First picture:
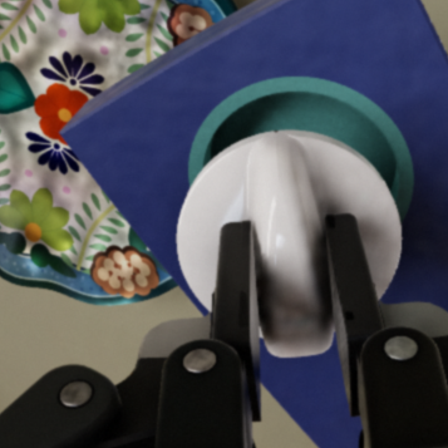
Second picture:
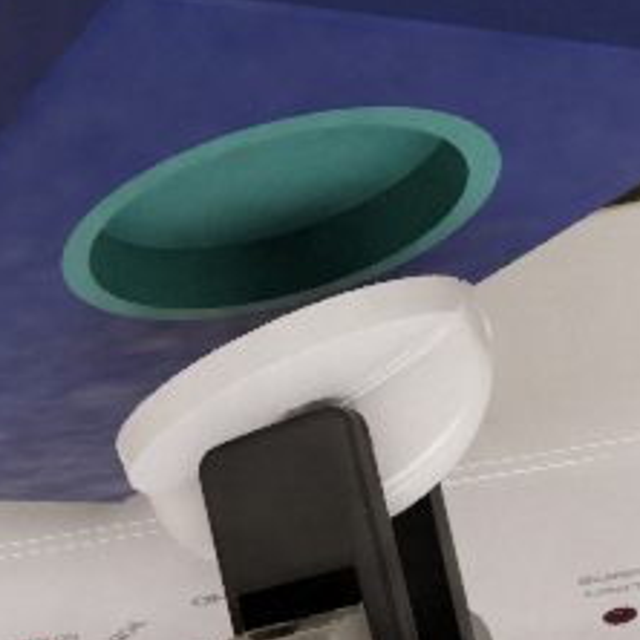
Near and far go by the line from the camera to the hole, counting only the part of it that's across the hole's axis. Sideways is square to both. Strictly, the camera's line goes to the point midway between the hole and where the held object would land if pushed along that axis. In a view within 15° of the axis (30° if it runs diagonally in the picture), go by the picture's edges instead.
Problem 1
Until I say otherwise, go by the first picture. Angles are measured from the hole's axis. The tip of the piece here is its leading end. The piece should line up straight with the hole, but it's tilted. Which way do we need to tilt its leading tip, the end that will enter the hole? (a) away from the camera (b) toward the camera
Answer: b
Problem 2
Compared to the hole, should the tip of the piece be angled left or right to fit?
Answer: Right.
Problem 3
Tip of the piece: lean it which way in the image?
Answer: Right
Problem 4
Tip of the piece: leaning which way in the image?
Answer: Left
